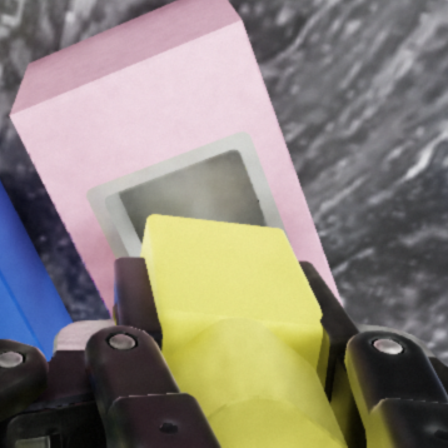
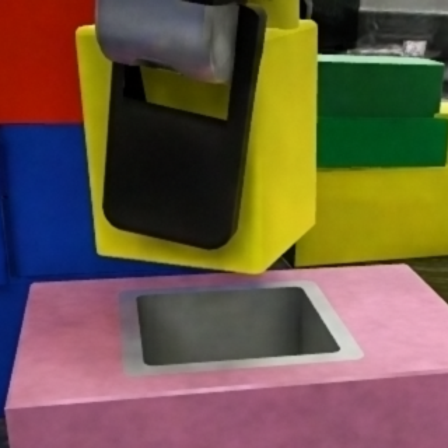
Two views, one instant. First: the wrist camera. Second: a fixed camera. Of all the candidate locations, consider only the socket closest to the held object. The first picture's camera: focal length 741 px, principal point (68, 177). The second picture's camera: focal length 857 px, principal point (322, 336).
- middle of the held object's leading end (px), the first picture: (203, 279)
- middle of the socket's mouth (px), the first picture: (193, 231)
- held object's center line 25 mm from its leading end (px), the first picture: (220, 346)
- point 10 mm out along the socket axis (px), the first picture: (197, 251)
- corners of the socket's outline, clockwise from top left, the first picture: (102, 197), (238, 146), (283, 264), (153, 307)
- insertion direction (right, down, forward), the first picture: [0.05, -0.42, 0.91]
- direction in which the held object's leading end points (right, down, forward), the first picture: [0.02, -0.43, 0.90]
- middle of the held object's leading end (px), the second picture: (212, 237)
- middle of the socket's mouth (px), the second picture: (232, 321)
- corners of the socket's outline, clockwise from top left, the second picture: (135, 295), (301, 286), (342, 351), (144, 366)
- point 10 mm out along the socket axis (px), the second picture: (231, 273)
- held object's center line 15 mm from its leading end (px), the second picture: (208, 158)
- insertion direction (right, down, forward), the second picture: [-0.03, 0.92, 0.39]
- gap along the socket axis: 17.0 mm
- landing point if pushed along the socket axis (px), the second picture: (214, 321)
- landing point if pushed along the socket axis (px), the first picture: (196, 243)
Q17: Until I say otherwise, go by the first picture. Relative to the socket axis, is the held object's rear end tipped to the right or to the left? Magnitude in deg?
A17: right, 1°
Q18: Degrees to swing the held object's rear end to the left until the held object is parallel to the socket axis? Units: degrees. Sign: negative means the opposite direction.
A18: 1
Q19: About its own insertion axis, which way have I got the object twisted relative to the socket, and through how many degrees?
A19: Clockwise, through 31 degrees.
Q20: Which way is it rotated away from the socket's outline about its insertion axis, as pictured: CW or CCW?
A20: CW
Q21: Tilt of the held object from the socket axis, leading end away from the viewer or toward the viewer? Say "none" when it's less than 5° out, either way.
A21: none
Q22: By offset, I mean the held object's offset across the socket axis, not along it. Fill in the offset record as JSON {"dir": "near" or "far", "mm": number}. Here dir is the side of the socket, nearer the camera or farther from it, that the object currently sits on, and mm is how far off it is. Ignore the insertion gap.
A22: {"dir": "far", "mm": 3.5}
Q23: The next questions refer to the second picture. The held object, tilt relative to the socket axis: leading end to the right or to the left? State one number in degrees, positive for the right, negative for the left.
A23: 1
